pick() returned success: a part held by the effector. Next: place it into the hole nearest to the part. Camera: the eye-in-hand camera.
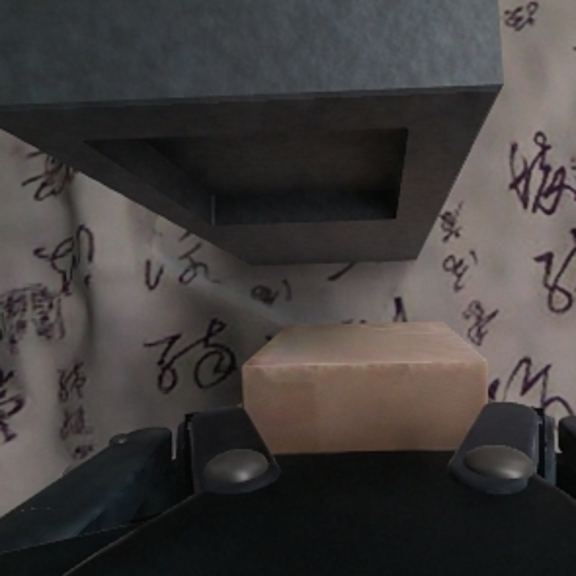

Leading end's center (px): (364, 338)
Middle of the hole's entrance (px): (282, 190)
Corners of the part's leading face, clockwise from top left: (238, 365), (286, 324), (443, 321), (489, 360)
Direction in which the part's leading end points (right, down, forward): [-0.02, -0.99, -0.10]
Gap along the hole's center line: 38.7 mm
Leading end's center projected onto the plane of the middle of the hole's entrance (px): (361, 215)
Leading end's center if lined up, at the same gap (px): (283, 341)

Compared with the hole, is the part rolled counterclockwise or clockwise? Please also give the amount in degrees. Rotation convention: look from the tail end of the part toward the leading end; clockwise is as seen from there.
Clockwise, 1.5 deg

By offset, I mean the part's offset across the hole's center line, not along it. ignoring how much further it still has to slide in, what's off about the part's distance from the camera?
it's too far

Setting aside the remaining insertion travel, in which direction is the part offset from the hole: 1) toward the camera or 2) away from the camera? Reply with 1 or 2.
2

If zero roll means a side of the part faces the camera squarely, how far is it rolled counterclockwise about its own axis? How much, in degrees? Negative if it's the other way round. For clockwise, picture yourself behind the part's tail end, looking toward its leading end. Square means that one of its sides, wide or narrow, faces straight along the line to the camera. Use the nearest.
0.4

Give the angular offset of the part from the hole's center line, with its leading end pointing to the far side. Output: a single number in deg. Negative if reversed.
-11.1

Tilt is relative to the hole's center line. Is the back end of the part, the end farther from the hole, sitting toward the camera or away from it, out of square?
Away from it
